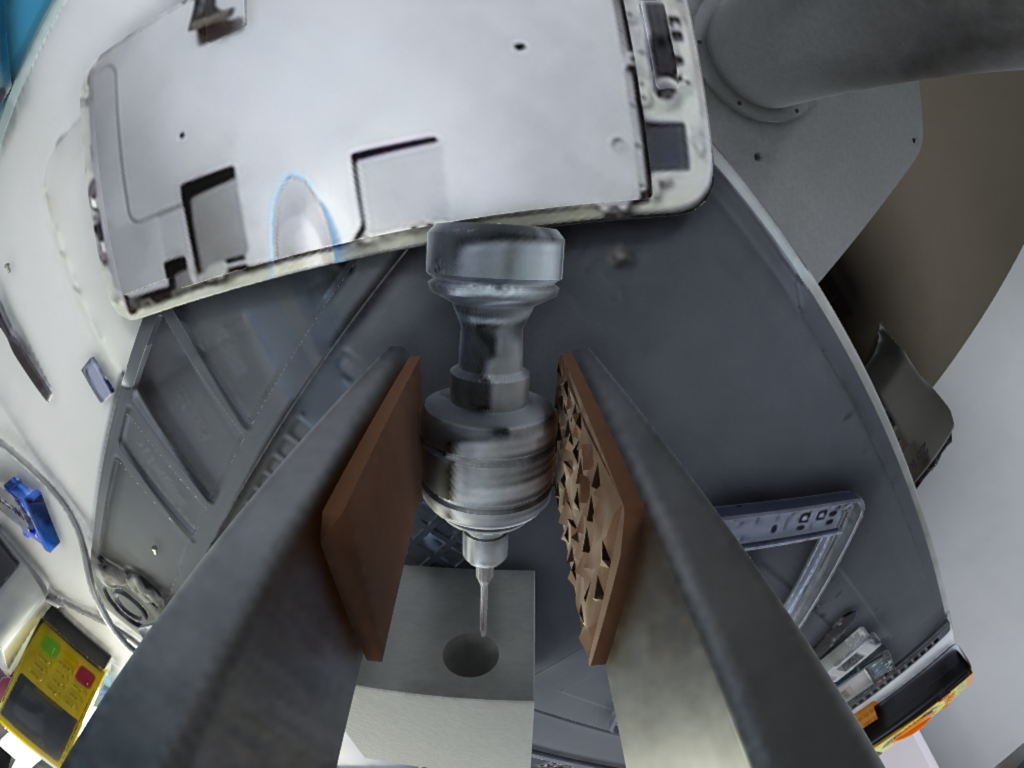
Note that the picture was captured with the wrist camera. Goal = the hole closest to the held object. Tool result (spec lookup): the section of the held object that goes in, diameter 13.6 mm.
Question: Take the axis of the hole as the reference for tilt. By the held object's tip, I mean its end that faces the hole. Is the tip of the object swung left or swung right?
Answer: It's swung left.

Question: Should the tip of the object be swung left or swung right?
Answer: It should be swung right.

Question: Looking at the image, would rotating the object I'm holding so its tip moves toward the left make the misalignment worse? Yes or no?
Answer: Yes

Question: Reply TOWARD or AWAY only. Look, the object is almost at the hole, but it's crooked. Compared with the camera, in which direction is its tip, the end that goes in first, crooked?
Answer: TOWARD

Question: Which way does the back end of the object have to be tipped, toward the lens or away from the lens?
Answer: Toward the lens

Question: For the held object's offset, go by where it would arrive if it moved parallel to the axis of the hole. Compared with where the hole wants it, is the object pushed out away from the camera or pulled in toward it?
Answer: Pushed out

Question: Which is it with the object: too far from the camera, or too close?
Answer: Too far from the camera, 1.1 mm.

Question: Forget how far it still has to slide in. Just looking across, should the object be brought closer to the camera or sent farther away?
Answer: closer

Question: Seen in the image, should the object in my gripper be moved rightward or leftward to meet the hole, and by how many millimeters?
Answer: Leftward, 3.6 mm

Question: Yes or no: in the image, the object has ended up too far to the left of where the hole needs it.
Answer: No

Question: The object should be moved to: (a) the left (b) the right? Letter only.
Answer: a
